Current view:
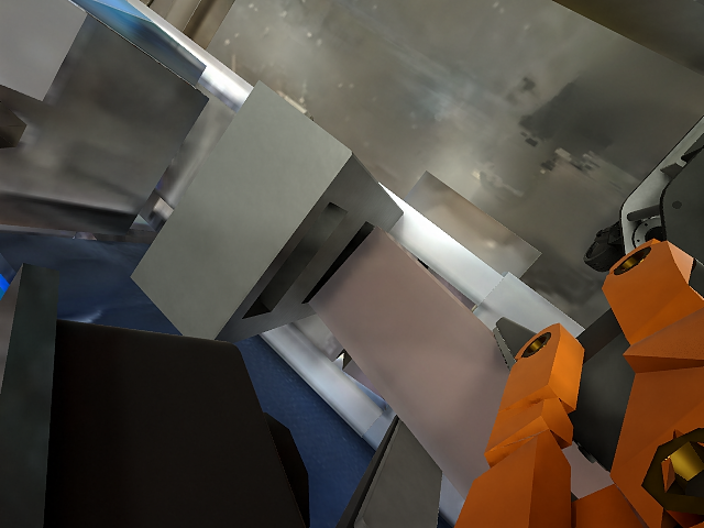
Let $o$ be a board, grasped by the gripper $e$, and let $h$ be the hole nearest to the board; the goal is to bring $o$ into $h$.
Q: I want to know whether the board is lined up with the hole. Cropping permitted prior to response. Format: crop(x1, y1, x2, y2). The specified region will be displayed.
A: crop(270, 160, 570, 460)
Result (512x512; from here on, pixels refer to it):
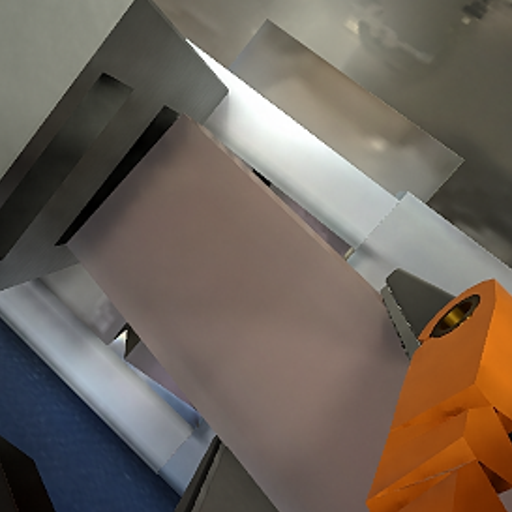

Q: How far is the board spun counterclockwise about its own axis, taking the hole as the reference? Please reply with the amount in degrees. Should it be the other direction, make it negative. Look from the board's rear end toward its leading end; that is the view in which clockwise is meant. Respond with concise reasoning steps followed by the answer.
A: Across its leading end, its midline runs from (83, 245) to (195, 120)
Matched to the hole, that would run from (82, 245) to (195, 121)
So it's rolled about 1° counterclockwise
Final answer: +1

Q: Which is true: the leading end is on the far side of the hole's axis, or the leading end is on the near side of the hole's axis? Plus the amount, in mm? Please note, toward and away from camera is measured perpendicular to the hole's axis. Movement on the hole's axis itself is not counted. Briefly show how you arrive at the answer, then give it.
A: Leading end at (137, 185), hole at (118, 178)
Gap along the axis ≈ 5.0 mm
Pushed straight in, it lands at (123, 172)
Its miss has a component of 0.1 px to the far side
Scale that way ≈ 0.95 px/mm
Offset = 0.1 / 0.95 = 0.1 mm
Final answer: Far side, 0.1 mm

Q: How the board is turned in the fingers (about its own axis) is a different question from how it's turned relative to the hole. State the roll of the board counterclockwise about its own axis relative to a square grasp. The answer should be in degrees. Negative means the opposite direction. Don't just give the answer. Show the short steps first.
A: Across its leading end, its midline runs from (83, 245) to (195, 120)
Square in the fingers, that would run from (83, 245) to (195, 120)
So it's rolled about 0°
Final answer: 0

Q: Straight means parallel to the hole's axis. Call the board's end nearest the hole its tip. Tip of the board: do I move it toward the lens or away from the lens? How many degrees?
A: Toward the lens, 11°

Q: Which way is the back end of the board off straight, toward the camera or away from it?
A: Toward the camera, by 11°.

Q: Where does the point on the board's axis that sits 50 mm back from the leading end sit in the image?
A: (274, 334)

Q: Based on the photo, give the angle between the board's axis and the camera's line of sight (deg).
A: 67 deg

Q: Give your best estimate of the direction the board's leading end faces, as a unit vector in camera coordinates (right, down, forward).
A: [-0.62, -0.67, 0.40]
